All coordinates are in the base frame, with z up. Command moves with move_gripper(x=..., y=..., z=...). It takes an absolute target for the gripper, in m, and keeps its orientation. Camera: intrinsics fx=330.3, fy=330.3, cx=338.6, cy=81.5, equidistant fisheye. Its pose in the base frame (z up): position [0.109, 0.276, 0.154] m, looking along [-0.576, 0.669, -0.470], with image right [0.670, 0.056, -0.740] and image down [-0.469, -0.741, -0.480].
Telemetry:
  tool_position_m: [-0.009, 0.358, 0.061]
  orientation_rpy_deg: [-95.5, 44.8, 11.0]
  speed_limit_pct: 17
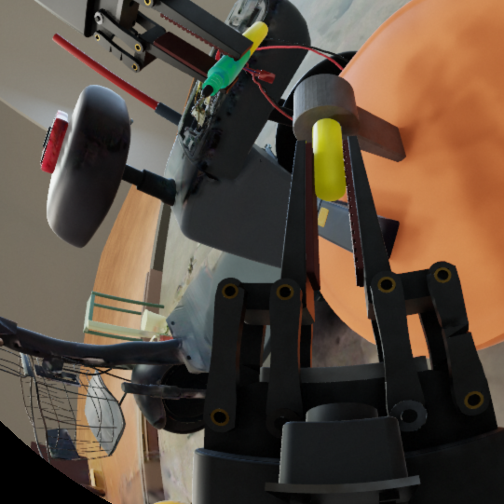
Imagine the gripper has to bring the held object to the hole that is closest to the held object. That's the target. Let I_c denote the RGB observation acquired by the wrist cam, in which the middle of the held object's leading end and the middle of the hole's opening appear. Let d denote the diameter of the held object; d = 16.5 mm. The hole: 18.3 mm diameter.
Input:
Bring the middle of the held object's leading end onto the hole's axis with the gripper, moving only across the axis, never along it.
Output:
move_gripper(x=-0.013, y=0.357, z=0.058)
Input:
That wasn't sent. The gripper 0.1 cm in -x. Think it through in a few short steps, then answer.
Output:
Now at [-0.009, 0.358, 0.061]
Move by [-0.001, 0.000, 0.000]
x: -0.009 - 0.001 = -0.010
y: 0.358 + 0.000 = 0.358
z: 0.061 + 0.000 = 0.061
Answer: move_gripper(x=-0.010, y=0.358, z=0.061)
